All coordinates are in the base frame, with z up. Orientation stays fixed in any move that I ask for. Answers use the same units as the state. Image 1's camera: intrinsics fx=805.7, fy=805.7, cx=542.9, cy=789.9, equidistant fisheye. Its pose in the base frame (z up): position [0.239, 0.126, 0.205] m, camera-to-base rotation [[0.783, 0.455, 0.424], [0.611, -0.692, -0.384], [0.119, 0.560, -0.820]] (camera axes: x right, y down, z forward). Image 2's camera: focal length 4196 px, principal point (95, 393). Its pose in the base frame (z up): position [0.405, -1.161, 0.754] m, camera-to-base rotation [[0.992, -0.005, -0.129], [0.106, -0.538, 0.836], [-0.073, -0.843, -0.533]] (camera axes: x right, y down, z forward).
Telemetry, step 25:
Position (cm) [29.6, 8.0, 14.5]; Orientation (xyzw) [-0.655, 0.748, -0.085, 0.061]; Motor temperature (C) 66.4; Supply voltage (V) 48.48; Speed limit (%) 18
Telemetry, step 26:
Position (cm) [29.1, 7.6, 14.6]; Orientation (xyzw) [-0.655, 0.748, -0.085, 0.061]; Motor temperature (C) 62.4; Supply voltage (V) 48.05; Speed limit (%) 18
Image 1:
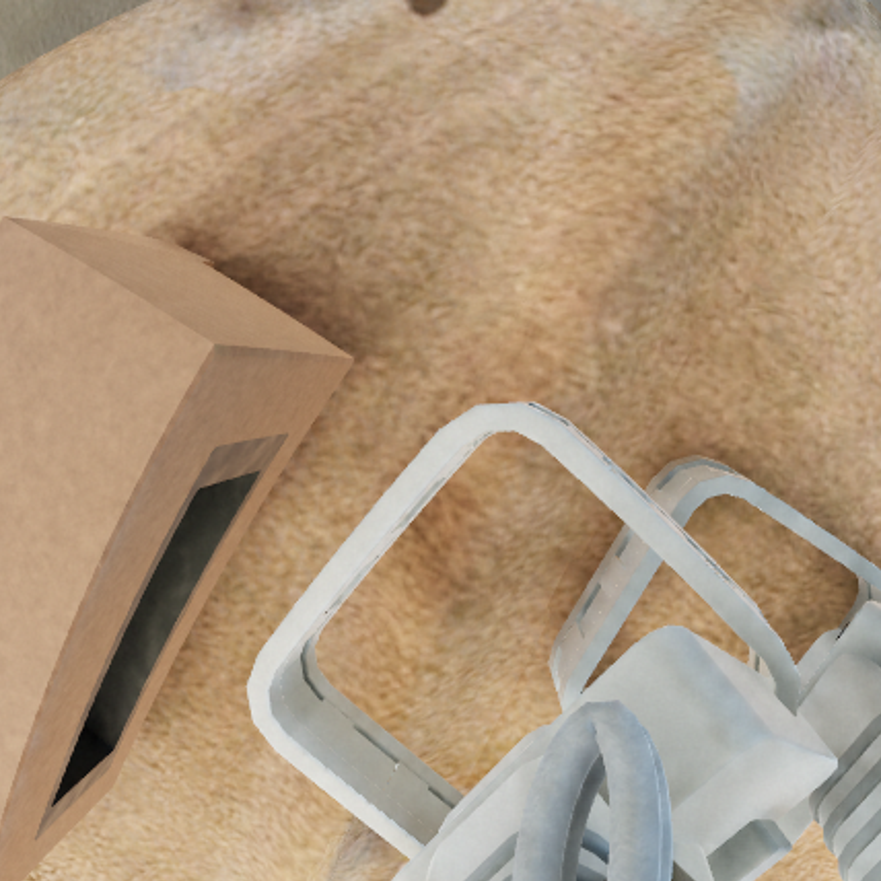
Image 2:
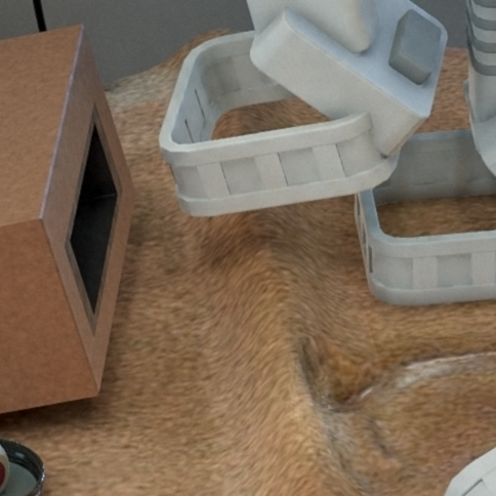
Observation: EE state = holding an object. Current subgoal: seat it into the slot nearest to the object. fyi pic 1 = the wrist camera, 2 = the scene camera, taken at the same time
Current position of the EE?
[29.1, 7.6, 14.6]

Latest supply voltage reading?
48.05 V

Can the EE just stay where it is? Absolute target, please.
[29.1, 7.6, 14.6]
